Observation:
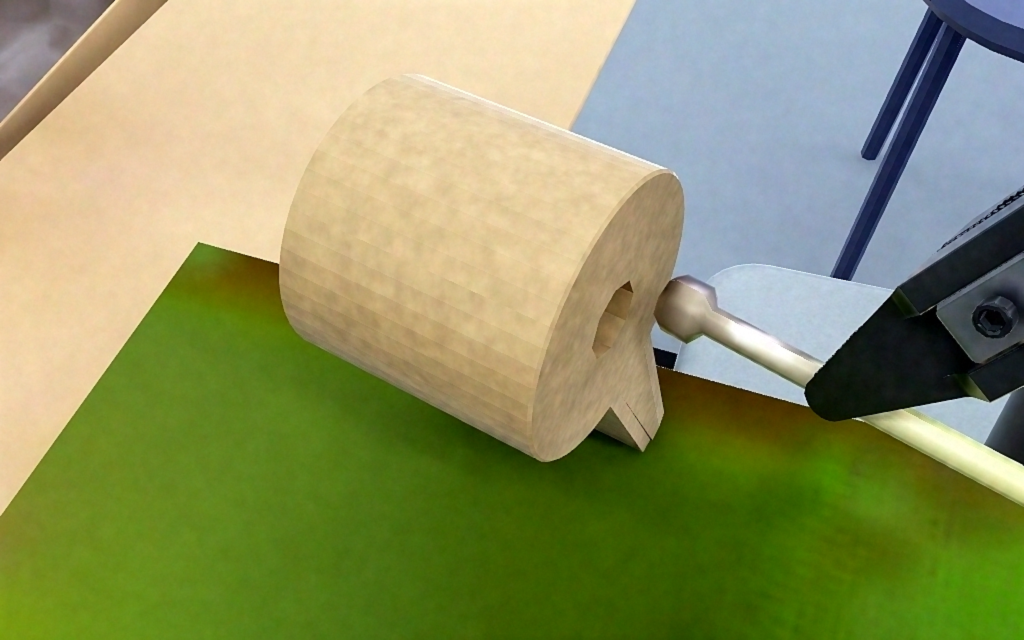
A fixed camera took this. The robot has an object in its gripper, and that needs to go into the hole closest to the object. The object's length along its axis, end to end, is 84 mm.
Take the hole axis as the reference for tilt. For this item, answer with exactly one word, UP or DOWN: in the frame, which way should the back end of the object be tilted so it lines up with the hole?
UP

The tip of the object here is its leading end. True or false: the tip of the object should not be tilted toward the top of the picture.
True

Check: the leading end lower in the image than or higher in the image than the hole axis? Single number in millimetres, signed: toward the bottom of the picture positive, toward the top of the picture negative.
-7.4

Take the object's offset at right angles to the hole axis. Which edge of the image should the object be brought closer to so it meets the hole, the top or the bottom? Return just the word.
bottom

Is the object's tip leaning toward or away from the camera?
It's leaning away from the camera.

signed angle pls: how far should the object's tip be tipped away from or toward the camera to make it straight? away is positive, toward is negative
-5°

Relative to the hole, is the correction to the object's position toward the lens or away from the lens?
Toward the lens

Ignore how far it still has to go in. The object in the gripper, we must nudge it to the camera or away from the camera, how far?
To the camera, 6.9 mm.

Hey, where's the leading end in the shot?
(667, 298)

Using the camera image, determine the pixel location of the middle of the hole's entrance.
(613, 320)

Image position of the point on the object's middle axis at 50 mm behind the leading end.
(930, 436)

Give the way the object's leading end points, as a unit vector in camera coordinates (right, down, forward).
[-0.77, -0.45, 0.44]

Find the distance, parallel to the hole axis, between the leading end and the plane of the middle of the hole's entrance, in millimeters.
5.6 mm

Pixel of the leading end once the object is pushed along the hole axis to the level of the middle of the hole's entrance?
(639, 286)
